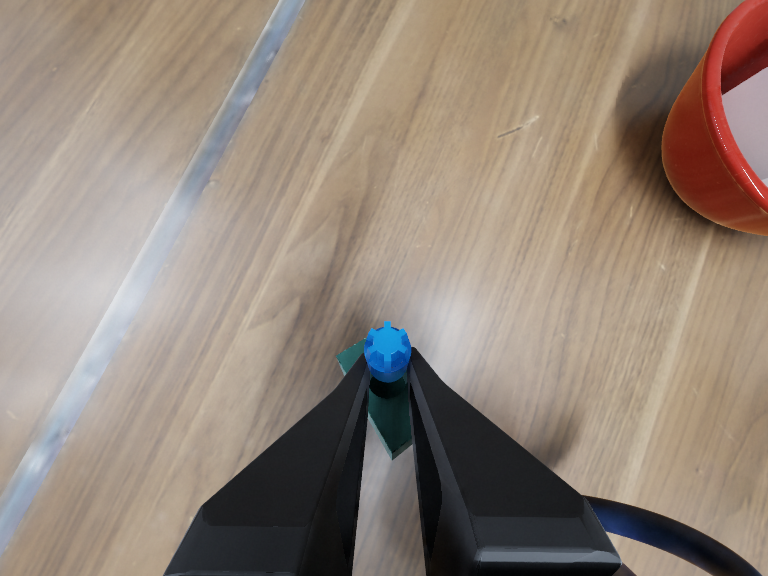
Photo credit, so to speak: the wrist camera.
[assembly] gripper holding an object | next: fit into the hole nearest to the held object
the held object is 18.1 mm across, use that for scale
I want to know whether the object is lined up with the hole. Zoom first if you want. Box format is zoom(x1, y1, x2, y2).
zoom(320, 310, 450, 440)
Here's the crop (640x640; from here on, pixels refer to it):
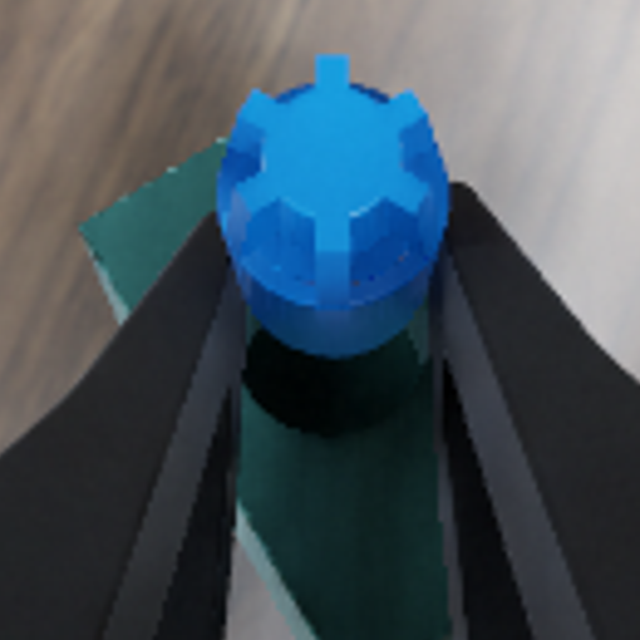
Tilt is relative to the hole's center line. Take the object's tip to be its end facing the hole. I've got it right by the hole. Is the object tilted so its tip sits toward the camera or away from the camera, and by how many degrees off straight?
Tip away from the camera, 7°
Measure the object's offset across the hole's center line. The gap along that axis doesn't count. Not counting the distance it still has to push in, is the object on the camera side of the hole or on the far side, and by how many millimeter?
On the far side, 2.5 mm.
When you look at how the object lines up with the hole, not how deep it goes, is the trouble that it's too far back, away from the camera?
Yes
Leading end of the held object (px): (333, 256)
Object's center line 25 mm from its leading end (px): (332, 166)
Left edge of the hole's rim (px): (230, 335)
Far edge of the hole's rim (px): (326, 236)
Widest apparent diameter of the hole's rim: 200 px
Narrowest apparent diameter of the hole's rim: 198 px
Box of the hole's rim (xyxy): [230, 236, 429, 436]
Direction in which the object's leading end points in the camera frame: [0.02, 0.52, 0.86]
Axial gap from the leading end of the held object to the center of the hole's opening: 12.9 mm
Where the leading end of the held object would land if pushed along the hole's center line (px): (335, 305)
